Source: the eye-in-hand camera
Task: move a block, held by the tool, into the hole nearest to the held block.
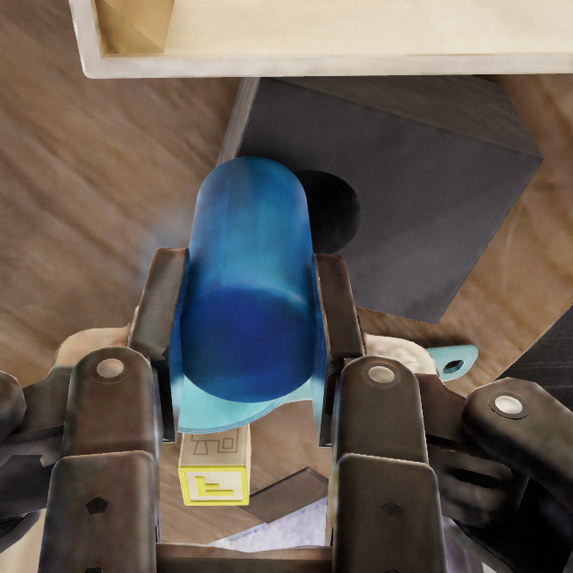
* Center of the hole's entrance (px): (307, 217)
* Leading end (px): (251, 206)
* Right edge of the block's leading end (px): (306, 204)
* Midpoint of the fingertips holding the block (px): (249, 284)
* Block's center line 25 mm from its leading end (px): (250, 255)
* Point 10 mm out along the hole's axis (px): (309, 239)
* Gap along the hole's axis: 3.5 mm
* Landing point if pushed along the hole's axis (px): (252, 199)
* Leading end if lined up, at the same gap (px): (308, 224)
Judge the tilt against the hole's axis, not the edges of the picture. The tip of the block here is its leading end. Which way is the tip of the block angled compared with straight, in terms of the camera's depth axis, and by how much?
Away from the camera, 7°
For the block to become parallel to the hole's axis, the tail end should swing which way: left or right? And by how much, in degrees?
1 degree left
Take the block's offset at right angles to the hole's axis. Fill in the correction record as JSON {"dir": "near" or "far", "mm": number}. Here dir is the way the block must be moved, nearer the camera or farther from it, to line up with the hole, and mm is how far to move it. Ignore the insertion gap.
{"dir": "far", "mm": 6.4}
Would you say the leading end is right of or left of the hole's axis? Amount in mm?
14.9 mm left
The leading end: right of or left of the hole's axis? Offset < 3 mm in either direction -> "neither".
Left
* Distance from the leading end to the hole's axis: 16.3 mm
